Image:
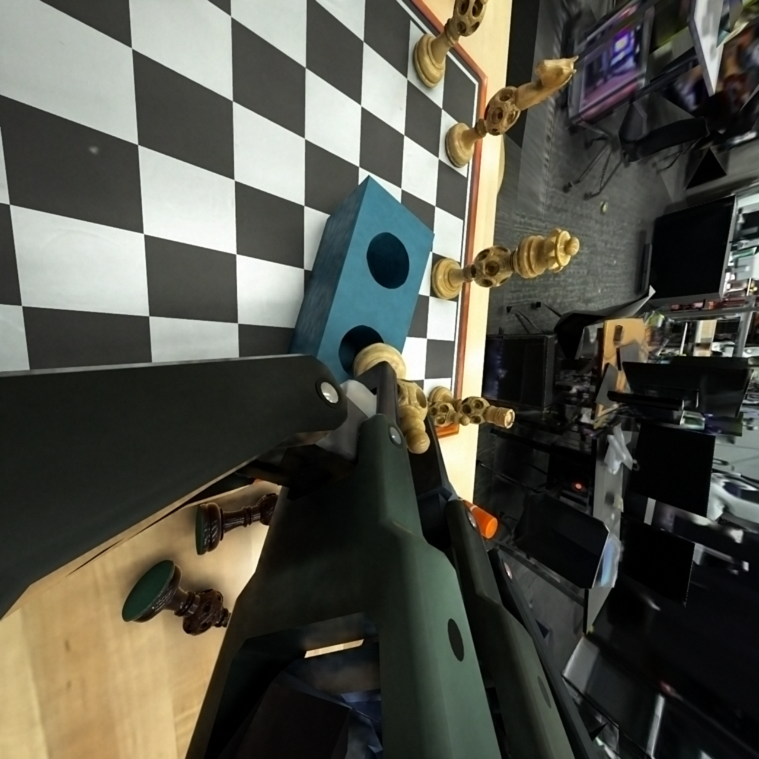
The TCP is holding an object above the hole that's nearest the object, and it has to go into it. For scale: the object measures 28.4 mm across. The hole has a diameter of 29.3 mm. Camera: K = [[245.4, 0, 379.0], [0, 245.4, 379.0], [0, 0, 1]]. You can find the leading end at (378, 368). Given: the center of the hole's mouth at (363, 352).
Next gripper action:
Tilt the object's rear end 16 degrees toward the top of the picture and 22 degrees further from the camera, pivoting on its leading end. Shift the object 7.7 mm toward the top of the picture and 5.6 mm nearer to the camera. Then slide it straight in.
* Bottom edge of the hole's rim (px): (360, 379)
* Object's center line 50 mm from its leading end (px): (403, 415)
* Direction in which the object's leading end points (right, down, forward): [-0.18, -0.37, 0.91]
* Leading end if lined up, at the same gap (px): (370, 353)
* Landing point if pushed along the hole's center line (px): (370, 367)
